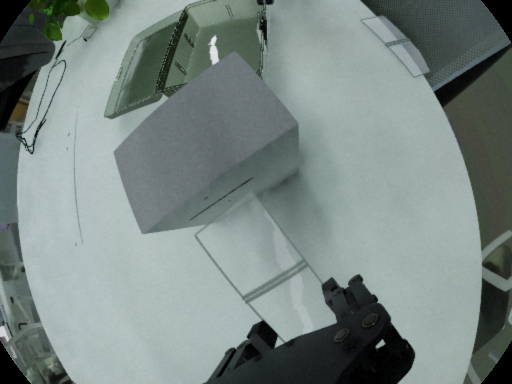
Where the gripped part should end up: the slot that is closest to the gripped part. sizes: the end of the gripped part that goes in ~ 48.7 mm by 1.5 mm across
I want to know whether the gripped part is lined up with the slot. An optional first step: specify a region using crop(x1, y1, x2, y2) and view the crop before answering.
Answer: crop(80, 90, 370, 380)
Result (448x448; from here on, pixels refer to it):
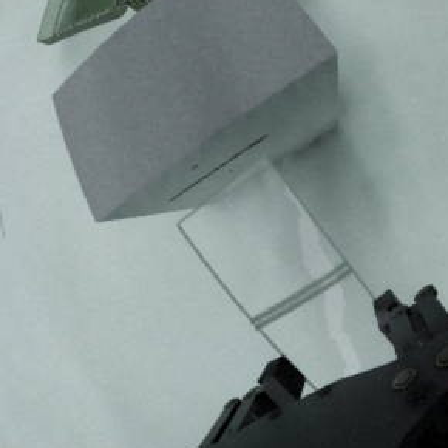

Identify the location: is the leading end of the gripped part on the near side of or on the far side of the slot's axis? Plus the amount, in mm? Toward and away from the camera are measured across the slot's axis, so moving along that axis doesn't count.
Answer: Can't tell exactly from this view: somewhere between 2 mm to the near side and 9 mm to the far side. A closer look or another angle would help.

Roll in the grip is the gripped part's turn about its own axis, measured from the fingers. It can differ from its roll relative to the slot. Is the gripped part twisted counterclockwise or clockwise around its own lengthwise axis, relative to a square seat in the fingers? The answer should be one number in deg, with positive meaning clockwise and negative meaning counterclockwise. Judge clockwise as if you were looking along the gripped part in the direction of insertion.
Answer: -1

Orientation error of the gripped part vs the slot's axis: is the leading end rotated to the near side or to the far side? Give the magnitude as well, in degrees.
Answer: 4° to the near side

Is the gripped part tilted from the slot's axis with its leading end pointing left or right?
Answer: Left

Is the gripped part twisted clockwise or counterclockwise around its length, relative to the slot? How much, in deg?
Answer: 2° counterclockwise
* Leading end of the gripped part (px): [217, 190]
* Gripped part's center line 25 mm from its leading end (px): [255, 241]
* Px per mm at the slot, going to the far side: 0.6
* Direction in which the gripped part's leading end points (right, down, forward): [-0.60, -0.79, 0.10]
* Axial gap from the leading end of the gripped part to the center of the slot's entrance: 8 mm
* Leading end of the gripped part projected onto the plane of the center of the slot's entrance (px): [208, 174]
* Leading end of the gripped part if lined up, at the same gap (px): [225, 186]
